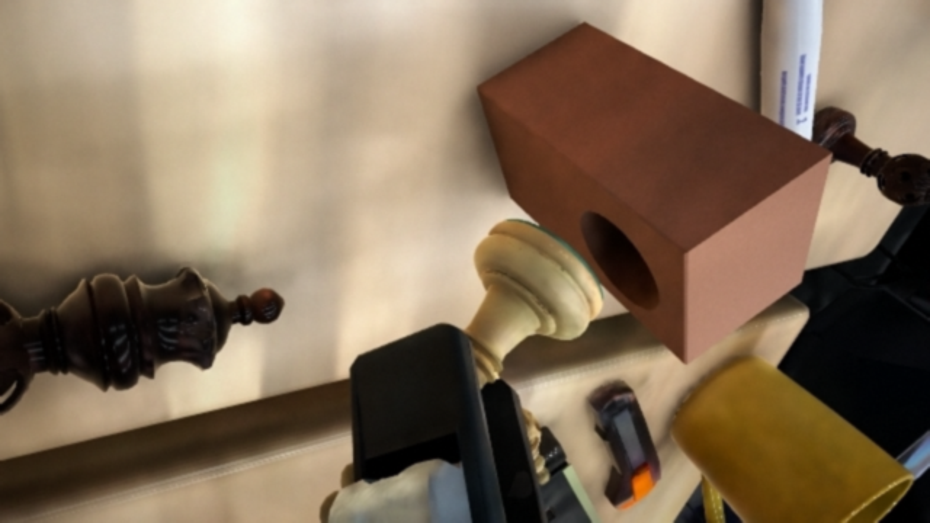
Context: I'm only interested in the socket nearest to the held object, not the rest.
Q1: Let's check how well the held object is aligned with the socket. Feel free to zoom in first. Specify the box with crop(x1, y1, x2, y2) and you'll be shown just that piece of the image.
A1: crop(390, 0, 790, 400)
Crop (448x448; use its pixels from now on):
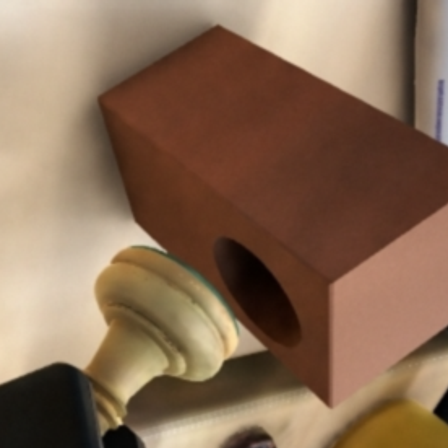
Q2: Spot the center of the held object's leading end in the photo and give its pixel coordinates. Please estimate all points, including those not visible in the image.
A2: (178, 296)
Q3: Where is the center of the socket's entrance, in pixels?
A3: (254, 291)
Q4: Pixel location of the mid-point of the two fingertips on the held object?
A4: (51, 418)
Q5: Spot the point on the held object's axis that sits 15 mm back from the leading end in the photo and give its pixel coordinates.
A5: (130, 353)
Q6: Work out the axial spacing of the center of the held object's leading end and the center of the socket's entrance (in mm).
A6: 20
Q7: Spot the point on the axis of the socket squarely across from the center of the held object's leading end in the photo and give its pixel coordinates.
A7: (182, 341)
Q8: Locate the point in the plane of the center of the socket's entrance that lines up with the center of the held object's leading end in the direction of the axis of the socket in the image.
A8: (260, 241)
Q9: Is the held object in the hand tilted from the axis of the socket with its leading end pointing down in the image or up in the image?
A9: Up
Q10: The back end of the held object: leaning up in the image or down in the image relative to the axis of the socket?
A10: Down
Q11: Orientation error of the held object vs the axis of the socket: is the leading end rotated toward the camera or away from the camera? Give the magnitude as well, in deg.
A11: 9 degrees away
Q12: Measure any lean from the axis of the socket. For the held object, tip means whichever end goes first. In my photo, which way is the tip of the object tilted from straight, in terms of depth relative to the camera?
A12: Away from the camera
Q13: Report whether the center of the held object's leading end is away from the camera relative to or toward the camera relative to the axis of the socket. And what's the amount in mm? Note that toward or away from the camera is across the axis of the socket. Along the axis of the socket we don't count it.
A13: 19 mm toward
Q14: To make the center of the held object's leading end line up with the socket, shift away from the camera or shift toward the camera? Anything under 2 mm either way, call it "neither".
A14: Away
